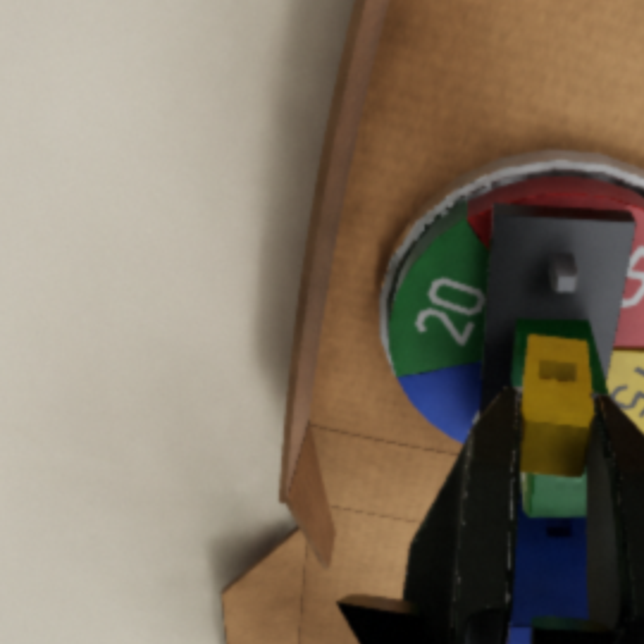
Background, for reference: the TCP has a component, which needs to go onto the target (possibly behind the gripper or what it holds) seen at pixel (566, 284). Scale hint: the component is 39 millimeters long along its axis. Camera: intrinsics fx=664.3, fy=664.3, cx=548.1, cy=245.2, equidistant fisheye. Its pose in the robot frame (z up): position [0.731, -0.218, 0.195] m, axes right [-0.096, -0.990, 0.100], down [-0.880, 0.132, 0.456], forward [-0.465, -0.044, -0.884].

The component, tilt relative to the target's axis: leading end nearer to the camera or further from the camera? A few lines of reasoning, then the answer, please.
Leading end at [554, 363]
30 mm back along its center line: [553, 426]
If it were straight, that would be at [569, 450]
The difference has a component of 23.2 px nearer to the camera
At about 3.47 px/mm, that's 23.2 / 3.47 = 6.7 mm
Its rear end leans asin(6.7 / 30) = 13° that way, so its leading end points further from the camera
Final answer: further
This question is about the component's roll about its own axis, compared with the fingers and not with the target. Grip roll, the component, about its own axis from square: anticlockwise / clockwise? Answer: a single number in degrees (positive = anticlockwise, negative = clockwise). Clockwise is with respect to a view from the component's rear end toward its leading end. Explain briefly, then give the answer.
Across its leading end, its midline runs from [525, 359] to [582, 366]
Square in the fingers, that would run from [525, 360] to [582, 365]
So it's rolled about 1° clockwise
Final answer: -1
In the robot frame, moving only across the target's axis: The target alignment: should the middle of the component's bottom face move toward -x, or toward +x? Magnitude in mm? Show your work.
Move to the right ≈ 7.0 mm, along [0.08, -1.00, 0.00]
Move further from the camera ≈ -6.5 mm, along [-1.00, -0.08, 0.00]
x: 7.0 × 0.08 + -6.5 × -1.0 = 7.1 mm
Final answer: 7.1 mm +x
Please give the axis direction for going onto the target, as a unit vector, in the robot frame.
[0.00, 0.00, -1.00]
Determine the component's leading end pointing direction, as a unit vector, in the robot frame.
[-0.22, -0.09, -0.97]
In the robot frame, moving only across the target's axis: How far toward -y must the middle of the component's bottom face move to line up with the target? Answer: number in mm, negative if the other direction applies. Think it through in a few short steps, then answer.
Move to the right ≈ 7.0 mm, along [0.08, -1.00, 0.00]
Move further from the camera ≈ -6.5 mm, along [-1.00, -0.08, 0.00]
y: 7.0 × -1.0 + -6.5 × -0.08 = -6.5 mm
Final answer: 6.5
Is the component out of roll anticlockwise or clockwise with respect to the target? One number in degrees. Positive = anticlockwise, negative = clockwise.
-2
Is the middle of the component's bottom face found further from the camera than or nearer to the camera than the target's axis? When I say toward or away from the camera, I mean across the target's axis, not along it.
further
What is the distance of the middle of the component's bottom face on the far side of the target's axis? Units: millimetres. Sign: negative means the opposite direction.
6.5
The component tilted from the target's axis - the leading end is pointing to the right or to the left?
right
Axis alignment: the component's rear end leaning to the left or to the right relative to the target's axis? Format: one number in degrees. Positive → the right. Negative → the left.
-4
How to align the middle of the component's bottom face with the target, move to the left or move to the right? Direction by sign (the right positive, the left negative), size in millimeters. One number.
7.0
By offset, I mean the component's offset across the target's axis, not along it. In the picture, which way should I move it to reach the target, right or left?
right
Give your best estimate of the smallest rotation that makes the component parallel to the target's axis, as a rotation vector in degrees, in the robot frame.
[5, -13, 0]
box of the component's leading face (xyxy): [522, 333, 586, 391]
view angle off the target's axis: 31 degrees
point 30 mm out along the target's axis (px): [581, 350]
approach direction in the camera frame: [-0.10, -0.46, 0.88]
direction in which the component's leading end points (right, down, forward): [0.01, -0.26, 0.96]
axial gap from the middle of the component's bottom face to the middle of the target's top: 24.2 mm
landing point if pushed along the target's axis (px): [544, 309]
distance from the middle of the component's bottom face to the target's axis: 9.5 mm
